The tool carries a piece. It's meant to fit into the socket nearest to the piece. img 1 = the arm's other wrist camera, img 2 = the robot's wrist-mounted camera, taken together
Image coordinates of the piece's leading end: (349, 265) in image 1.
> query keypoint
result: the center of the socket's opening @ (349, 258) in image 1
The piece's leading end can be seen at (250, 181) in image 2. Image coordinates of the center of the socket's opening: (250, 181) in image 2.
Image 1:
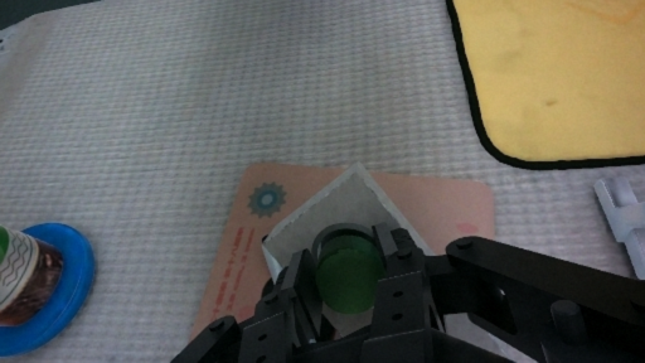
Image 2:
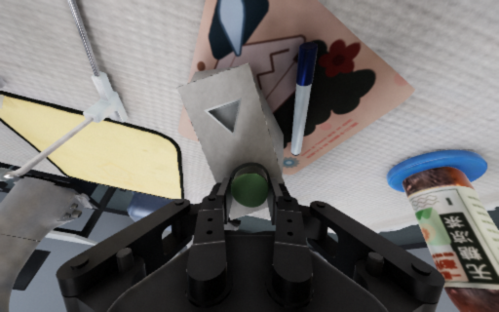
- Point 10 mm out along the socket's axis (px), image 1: (347, 268)
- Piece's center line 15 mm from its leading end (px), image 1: (350, 279)
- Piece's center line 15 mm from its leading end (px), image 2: (250, 188)
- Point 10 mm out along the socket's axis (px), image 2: (251, 186)
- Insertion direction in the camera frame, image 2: [-0.08, -0.25, 0.97]
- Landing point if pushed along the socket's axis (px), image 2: (250, 180)
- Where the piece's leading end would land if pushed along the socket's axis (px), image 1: (349, 262)

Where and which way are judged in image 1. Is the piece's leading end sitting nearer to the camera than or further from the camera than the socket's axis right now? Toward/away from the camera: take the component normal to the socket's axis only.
Further

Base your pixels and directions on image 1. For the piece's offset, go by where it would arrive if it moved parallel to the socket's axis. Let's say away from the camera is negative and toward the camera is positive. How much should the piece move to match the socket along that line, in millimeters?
+1.7 mm

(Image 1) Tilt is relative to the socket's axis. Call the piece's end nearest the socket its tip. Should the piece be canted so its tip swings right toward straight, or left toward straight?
Right

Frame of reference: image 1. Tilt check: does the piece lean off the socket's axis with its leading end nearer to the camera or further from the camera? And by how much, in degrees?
3° further

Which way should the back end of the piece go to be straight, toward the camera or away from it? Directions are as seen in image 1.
Away from the camera, by 3°.

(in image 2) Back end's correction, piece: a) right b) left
a

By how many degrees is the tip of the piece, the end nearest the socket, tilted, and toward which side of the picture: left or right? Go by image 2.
6° to the right
